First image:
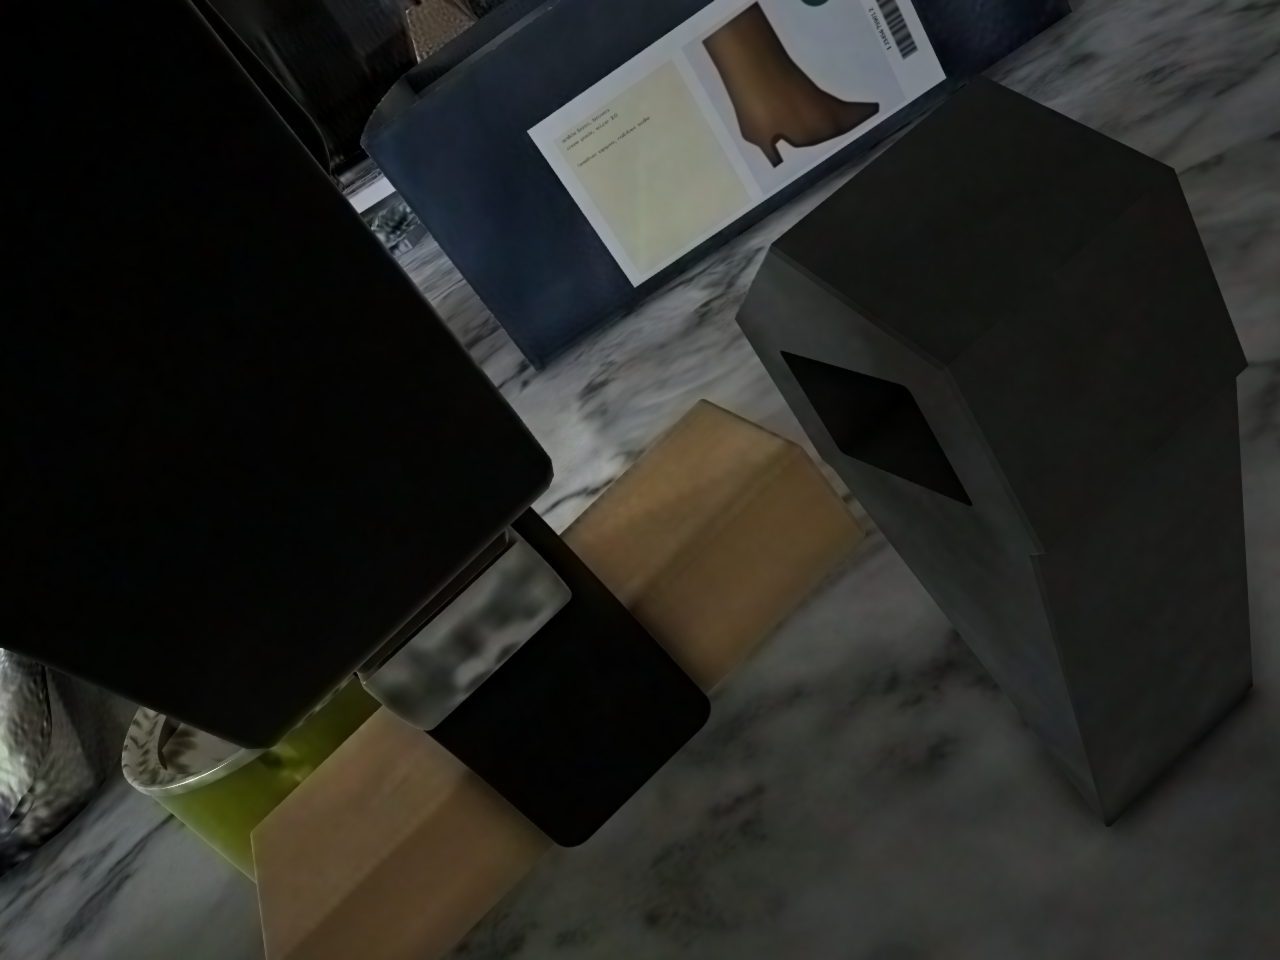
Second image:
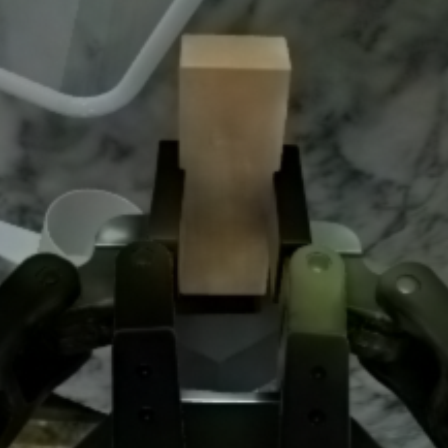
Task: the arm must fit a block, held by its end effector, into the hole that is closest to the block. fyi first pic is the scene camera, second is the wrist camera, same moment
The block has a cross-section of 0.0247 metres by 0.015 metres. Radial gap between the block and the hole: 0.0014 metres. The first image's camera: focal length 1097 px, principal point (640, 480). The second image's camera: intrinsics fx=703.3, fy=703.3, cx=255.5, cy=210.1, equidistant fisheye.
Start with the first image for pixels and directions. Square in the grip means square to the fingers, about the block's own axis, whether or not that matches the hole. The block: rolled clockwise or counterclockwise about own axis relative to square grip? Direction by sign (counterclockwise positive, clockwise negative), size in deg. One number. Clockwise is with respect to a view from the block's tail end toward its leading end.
1
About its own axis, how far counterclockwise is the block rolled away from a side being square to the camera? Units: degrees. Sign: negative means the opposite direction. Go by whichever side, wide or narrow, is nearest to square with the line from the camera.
-32
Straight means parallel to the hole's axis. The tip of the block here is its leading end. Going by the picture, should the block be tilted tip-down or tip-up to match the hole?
tip-down
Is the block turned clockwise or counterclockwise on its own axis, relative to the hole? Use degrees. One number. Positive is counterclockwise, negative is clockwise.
-1
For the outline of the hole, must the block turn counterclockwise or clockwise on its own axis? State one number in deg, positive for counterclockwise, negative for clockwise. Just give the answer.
1
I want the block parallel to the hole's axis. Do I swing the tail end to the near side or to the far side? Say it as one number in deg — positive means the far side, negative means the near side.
-3
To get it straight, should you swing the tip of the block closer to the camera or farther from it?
farther
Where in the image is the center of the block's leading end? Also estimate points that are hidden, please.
(781, 460)
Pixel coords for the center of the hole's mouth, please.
(870, 423)
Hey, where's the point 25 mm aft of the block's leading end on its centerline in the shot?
(629, 608)
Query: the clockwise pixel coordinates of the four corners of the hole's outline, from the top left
(778, 349), (907, 386), (975, 508), (841, 452)
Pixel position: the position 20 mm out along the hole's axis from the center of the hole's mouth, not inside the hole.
(746, 531)
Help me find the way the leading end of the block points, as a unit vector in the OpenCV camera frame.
[0.72, -0.69, 0.10]
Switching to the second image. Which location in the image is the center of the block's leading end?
(222, 276)
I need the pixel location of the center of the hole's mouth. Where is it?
(215, 290)
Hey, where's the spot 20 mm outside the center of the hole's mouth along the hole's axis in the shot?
(216, 249)
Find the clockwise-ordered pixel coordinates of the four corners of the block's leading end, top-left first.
(181, 257), (262, 258), (265, 295), (180, 295)
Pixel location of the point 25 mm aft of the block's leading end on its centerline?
(225, 214)
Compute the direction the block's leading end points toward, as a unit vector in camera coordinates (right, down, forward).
[-0.07, 0.73, 0.68]
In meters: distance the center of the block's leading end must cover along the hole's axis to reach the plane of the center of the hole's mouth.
0.0112 m
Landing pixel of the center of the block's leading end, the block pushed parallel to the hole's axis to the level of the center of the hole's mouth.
(221, 298)
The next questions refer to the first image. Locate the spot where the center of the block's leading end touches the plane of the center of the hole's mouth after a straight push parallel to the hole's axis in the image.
(850, 401)
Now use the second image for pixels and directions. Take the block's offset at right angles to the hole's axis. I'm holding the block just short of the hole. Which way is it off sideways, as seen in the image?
Right.
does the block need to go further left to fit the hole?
yes
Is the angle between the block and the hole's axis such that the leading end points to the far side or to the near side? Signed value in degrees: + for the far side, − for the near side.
-5
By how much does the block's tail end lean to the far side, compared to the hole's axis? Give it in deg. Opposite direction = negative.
5
